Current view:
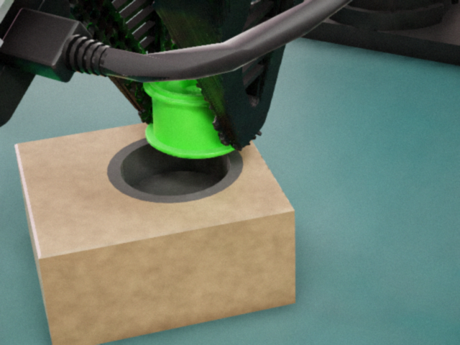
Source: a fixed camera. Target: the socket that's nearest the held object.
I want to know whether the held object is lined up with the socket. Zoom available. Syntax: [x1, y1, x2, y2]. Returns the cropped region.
[110, 40, 390, 320]
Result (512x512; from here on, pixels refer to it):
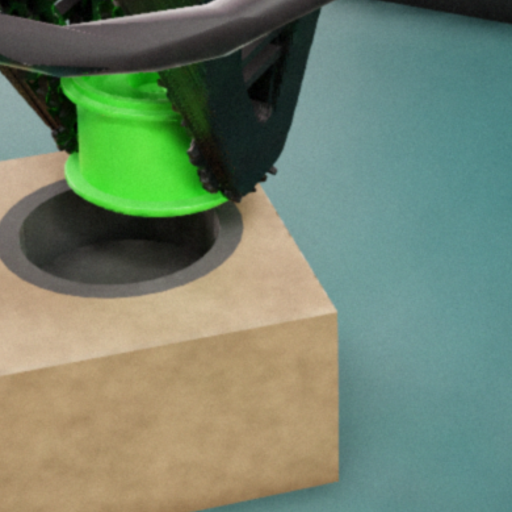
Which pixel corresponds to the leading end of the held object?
(160, 177)
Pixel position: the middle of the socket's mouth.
(119, 230)
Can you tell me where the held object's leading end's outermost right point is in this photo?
(254, 174)
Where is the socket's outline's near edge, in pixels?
(121, 284)
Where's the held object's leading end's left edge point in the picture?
(65, 180)
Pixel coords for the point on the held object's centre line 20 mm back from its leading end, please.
(157, 75)
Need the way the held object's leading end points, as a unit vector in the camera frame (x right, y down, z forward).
[0.01, 0.88, 0.48]
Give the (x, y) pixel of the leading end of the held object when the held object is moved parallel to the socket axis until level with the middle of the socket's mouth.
(162, 206)
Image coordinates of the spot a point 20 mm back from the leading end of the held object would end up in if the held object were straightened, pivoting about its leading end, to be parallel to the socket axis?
(154, 78)
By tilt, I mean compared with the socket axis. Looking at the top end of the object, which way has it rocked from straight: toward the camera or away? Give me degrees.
Away from the camera, 3°
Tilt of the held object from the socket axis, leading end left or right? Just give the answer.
left
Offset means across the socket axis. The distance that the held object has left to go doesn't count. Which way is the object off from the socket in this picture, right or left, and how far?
Right, 8 mm
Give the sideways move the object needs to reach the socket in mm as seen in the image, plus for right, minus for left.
-8 mm
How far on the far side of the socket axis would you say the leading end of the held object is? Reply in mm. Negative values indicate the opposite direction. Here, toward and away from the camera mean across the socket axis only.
7
